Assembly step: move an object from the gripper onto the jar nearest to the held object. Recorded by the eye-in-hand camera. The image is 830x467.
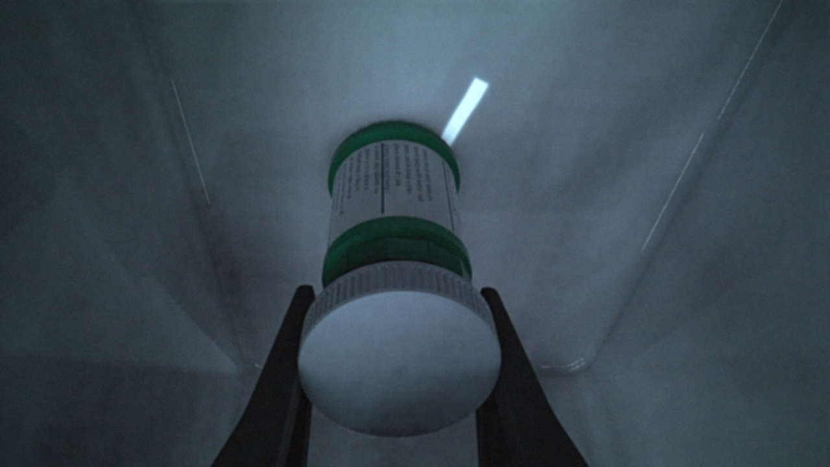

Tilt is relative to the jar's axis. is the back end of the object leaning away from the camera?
no
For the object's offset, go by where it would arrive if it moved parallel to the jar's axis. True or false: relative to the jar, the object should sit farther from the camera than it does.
True
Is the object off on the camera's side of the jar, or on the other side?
the camera's side
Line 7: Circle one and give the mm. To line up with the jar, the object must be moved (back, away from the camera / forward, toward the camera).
Back, away from the camera, 1.7 mm
